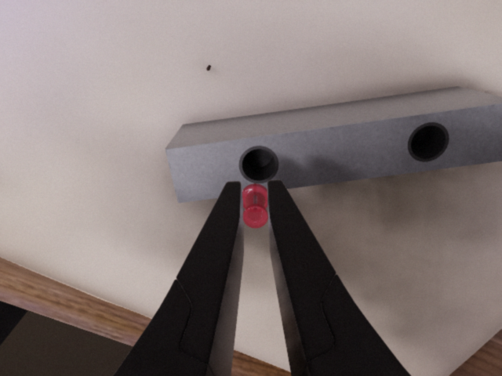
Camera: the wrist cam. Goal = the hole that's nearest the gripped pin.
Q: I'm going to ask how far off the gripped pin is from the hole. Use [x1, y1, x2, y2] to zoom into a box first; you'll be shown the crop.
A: [190, 110, 310, 230]
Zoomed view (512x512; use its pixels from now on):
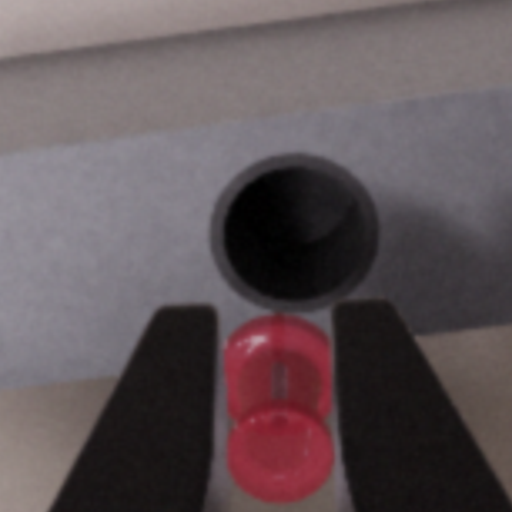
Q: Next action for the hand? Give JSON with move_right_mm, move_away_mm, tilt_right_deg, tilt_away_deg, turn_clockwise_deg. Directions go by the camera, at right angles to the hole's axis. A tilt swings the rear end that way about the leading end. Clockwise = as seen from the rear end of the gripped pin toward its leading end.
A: {"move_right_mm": 1.8, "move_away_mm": -0.7, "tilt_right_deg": 1, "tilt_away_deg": -1, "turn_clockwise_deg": 0}
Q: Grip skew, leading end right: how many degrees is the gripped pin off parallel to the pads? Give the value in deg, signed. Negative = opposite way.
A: -0.4
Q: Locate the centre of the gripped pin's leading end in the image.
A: [277, 307]
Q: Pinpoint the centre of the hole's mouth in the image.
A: [294, 235]
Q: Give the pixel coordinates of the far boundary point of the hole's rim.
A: [298, 301]
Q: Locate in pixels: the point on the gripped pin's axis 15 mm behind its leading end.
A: [278, 392]
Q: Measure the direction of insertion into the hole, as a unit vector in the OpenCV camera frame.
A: [-0.01, -0.39, 0.92]
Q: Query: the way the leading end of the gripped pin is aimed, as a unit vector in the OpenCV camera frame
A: [0.00, -0.40, 0.92]
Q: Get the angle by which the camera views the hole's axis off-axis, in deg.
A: 19.4
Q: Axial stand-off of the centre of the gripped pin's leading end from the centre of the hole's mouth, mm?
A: 14.7 mm
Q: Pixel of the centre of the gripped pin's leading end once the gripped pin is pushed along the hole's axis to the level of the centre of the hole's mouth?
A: [274, 244]
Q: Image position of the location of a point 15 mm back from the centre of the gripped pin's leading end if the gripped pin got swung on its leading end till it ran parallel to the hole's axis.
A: [280, 389]
